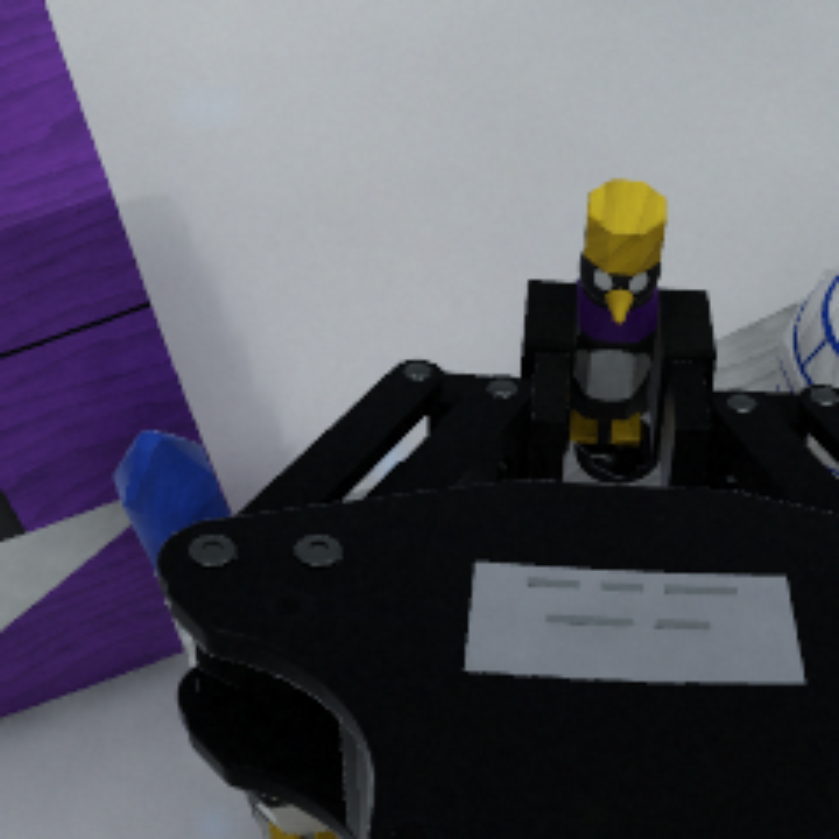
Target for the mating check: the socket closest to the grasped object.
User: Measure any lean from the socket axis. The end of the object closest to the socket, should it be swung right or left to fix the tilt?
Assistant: It should be swung right.

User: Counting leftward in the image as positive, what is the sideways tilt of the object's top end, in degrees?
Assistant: -6°

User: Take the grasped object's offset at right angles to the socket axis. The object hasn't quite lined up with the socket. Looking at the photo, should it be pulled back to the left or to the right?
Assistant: It should be pulled back to the right.

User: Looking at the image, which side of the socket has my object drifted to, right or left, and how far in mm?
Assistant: Left, 3.1 mm

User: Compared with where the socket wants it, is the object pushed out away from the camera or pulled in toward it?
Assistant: Pulled in

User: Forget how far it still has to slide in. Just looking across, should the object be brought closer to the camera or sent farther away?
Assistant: farther away

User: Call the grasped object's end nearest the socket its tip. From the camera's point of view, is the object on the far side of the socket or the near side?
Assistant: The near side
